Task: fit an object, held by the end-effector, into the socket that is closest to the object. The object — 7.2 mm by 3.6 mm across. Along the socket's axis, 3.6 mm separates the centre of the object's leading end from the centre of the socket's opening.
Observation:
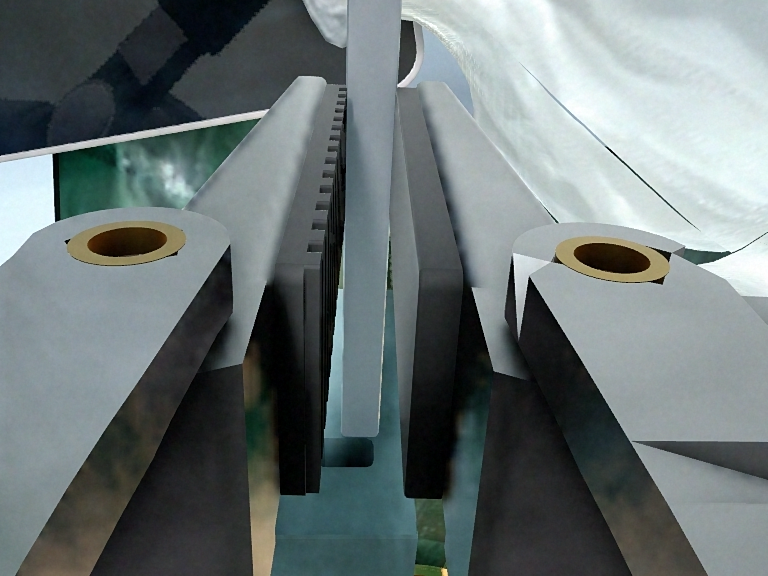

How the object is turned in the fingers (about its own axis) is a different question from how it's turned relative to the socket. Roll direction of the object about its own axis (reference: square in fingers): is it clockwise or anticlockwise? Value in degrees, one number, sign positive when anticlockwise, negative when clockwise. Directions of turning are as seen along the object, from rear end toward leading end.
1
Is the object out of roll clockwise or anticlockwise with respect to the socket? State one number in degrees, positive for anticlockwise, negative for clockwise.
-1
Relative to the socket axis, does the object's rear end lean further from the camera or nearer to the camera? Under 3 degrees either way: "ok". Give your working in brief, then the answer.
If it were straight, the object would be seen about 43° from end-on
It's seen about 45° from end-on
Its rear end leans 45 - 43 = 2° further from the camera, so its leading end points nearer to the camera
Final answer: ok
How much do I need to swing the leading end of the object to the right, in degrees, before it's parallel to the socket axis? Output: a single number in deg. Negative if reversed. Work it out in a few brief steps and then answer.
Leading end at [359, 431]
50 mm back along its center line: [367, 197]
If it were straight, that would be at [368, 202]
The difference has a component of 1.2 px to the left
At about 6.52 px/mm, that's 1.2 / 6.52 = 0.2 mm
Its rear end leans asin(0.2 / 50) = 0° that way
Final answer: 0
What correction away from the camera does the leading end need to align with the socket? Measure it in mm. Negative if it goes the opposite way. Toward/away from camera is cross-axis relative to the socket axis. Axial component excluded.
-2.0
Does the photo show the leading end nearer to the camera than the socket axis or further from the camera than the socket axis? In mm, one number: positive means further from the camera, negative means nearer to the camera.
2.0
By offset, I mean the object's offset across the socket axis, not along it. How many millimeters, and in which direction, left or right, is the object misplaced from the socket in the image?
2.6 mm, right
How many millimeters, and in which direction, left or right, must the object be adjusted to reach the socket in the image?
2.6 mm, left
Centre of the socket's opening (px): [345, 452]
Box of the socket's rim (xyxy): [316, 438, 374, 467]
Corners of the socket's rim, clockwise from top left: [317, 438], [373, 438], [374, 467], [316, 467]
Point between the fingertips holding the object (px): [369, 157]
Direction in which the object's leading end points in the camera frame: [-0.04, 0.83, 0.56]
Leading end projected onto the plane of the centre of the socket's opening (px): [359, 444]
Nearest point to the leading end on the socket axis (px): [345, 439]
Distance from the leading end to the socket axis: 3.3 mm
